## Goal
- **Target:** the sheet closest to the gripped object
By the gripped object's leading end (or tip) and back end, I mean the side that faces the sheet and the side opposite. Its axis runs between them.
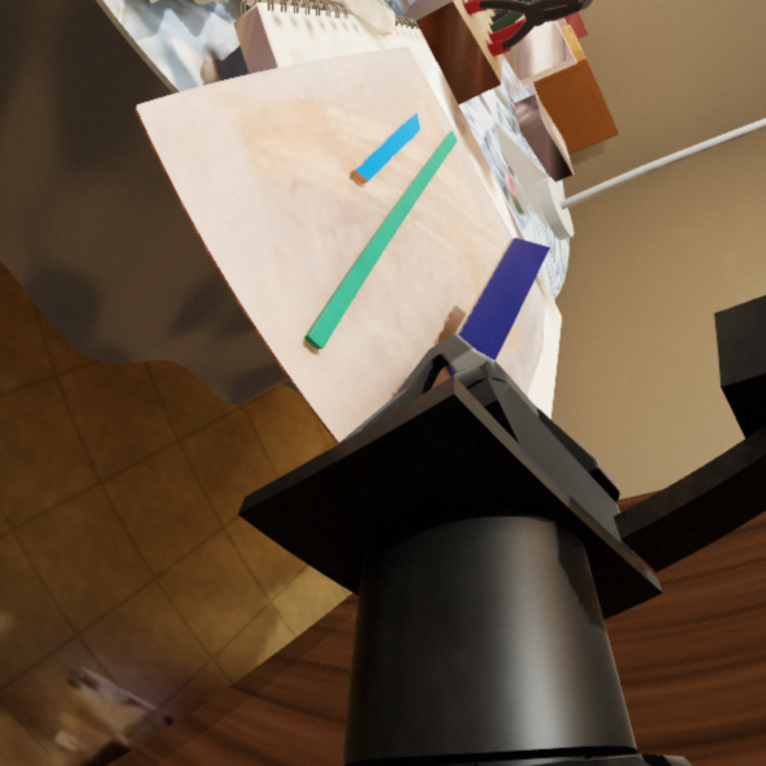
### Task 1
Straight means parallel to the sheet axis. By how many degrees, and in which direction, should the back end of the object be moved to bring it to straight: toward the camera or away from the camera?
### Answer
19°, away from the camera

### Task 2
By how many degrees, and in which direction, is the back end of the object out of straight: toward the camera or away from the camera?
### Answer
19°, toward the camera

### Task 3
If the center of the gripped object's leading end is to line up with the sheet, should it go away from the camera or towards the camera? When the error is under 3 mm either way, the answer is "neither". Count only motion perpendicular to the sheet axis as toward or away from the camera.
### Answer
away

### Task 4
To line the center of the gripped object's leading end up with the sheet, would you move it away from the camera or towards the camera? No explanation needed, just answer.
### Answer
away

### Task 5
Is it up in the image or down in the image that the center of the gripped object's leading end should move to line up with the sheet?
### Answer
up

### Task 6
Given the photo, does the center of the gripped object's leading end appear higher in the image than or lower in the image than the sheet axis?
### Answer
lower
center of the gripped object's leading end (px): (499, 298)
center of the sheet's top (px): (441, 259)
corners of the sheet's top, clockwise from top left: (116, 109), (415, 45), (548, 307), (499, 613)
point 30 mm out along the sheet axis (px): (490, 240)
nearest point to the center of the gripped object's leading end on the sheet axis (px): (495, 238)
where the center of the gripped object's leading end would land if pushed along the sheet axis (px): (440, 318)
